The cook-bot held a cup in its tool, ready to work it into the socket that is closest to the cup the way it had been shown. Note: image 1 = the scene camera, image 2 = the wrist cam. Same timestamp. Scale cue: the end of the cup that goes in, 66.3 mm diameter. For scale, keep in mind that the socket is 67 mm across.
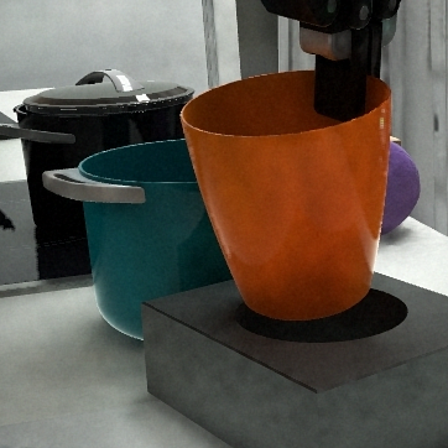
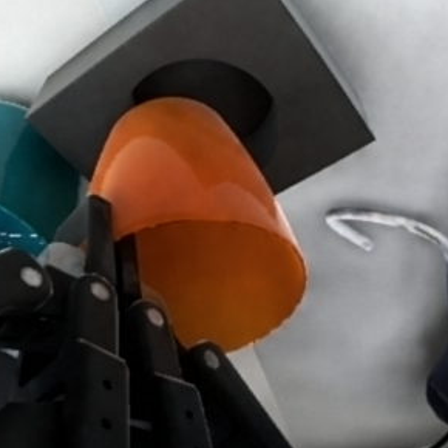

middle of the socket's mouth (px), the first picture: (320, 310)
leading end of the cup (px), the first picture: (306, 289)
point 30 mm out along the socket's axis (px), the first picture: (318, 236)
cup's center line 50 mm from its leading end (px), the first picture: (292, 173)
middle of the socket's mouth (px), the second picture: (200, 131)
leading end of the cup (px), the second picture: (168, 147)
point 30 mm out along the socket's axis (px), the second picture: (197, 175)
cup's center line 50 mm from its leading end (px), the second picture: (180, 236)
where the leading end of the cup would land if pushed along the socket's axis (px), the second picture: (169, 141)
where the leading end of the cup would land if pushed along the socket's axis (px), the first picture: (306, 300)
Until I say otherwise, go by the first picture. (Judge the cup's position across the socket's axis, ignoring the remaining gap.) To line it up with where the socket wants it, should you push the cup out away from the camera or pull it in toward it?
Pull in
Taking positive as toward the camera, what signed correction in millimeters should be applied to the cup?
+13.1 mm
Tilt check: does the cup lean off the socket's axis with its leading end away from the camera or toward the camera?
away
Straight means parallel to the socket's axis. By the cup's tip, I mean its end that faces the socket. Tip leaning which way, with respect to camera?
Away from the camera.
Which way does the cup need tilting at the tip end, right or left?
Left
